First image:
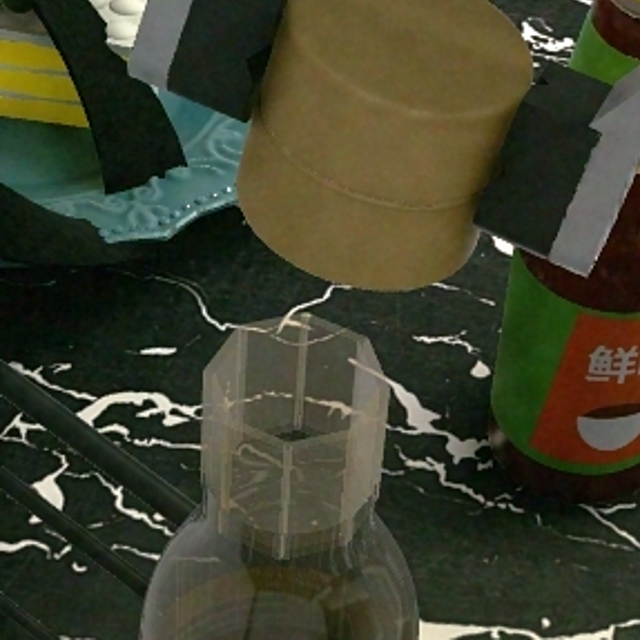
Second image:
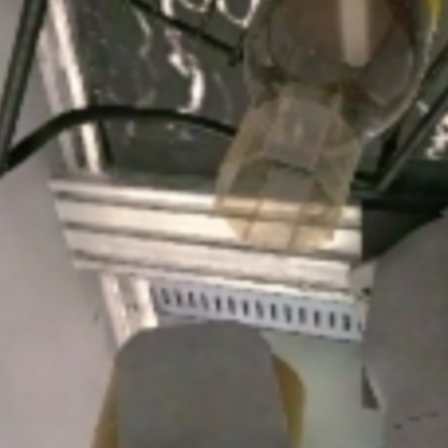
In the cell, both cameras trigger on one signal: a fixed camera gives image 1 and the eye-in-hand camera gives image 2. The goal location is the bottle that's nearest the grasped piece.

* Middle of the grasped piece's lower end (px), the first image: [356, 209]
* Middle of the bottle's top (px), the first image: [297, 379]
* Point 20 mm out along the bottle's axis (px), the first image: [304, 272]
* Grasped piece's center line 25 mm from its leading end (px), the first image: [410, 42]
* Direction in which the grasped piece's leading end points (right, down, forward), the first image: [-0.29, 0.75, 0.59]
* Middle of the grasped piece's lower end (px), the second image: [208, 380]
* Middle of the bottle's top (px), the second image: [276, 205]
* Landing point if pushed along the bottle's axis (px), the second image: [265, 230]
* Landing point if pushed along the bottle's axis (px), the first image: [340, 403]
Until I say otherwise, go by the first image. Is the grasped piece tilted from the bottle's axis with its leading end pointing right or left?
Left
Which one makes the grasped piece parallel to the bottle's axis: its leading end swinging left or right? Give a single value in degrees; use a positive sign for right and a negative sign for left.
10
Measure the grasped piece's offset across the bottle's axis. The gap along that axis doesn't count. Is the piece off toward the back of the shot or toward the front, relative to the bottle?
Toward the front
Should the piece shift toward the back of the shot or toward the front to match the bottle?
Toward the back
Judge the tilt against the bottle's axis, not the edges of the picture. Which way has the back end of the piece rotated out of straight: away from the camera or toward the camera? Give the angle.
Away from the camera, 5°
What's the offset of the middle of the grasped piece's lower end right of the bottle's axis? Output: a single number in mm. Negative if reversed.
5.7
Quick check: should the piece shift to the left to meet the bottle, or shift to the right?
It should shift to the left.
